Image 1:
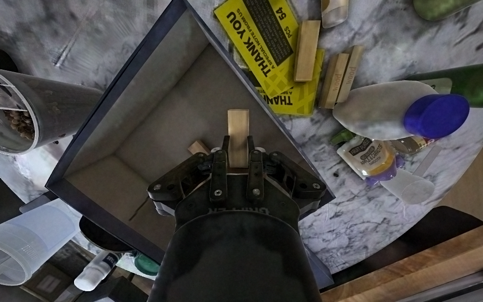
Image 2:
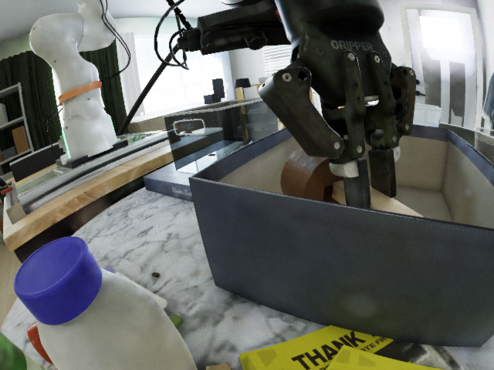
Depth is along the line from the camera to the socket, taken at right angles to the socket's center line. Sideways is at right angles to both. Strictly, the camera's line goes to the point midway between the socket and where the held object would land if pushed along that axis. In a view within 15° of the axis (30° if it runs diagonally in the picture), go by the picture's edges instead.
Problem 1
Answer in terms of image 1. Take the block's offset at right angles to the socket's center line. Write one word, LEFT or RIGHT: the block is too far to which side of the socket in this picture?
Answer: LEFT
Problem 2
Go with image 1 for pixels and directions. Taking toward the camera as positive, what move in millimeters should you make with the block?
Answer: -5.2 mm
